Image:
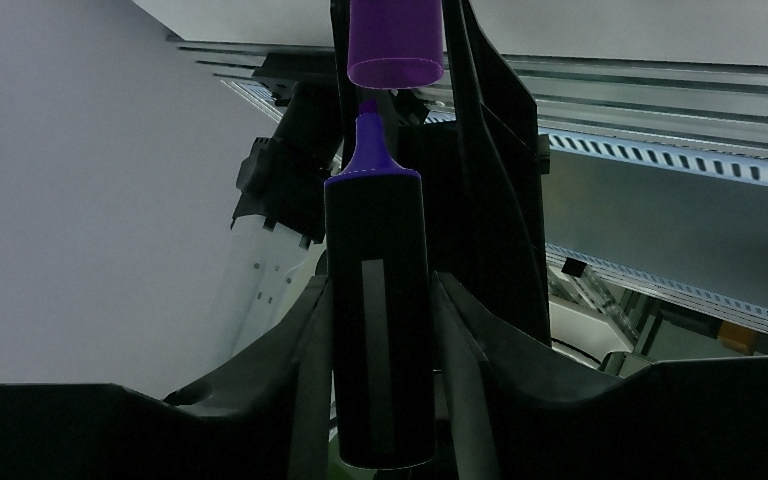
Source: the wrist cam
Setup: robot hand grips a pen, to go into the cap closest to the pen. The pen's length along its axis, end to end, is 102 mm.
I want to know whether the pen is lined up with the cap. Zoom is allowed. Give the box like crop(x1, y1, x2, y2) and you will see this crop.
crop(260, 0, 500, 240)
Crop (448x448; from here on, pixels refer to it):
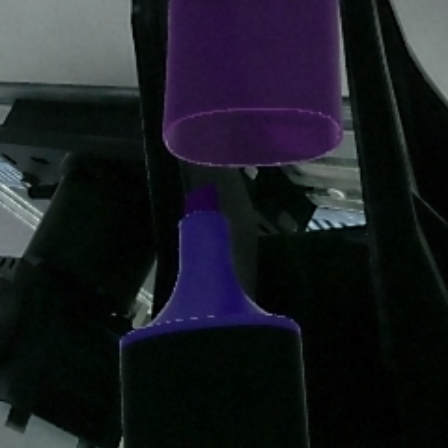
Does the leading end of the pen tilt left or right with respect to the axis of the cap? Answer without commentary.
left
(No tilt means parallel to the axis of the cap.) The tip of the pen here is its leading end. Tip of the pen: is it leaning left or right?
Left.
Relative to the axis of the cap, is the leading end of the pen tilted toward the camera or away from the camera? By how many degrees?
away, 0.6°
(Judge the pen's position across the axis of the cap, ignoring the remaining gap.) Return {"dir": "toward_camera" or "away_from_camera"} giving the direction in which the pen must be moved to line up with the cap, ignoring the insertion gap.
{"dir": "toward_camera"}
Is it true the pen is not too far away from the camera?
No
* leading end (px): [201, 184]
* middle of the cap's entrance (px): [252, 138]
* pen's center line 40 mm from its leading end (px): [215, 426]
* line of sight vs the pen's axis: 60.3°
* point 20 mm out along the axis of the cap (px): [252, 261]
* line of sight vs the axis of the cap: 58.6°
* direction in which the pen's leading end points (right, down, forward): [-0.06, -0.96, 0.27]
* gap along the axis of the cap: 2.2 mm
